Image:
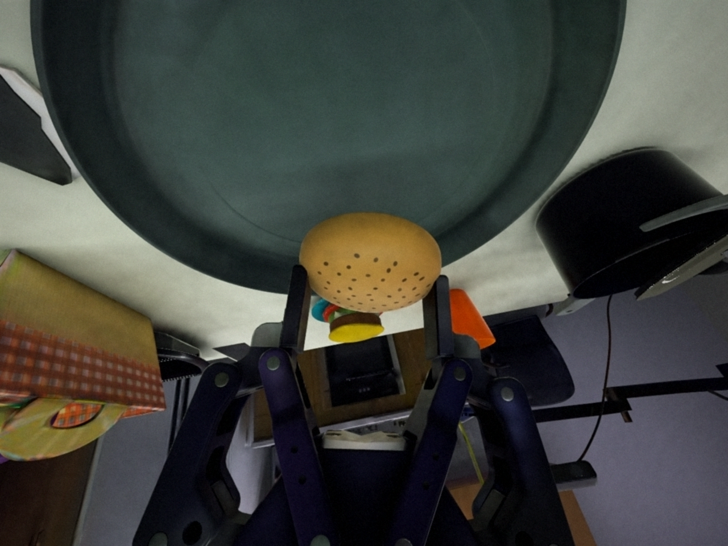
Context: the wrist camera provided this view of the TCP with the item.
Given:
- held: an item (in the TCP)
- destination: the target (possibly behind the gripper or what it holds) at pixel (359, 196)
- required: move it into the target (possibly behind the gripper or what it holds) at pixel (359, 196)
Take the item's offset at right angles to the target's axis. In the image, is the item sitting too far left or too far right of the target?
Left
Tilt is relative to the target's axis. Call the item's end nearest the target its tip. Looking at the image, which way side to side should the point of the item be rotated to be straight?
Left
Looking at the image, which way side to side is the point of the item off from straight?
Right
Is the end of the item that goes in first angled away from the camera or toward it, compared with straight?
away
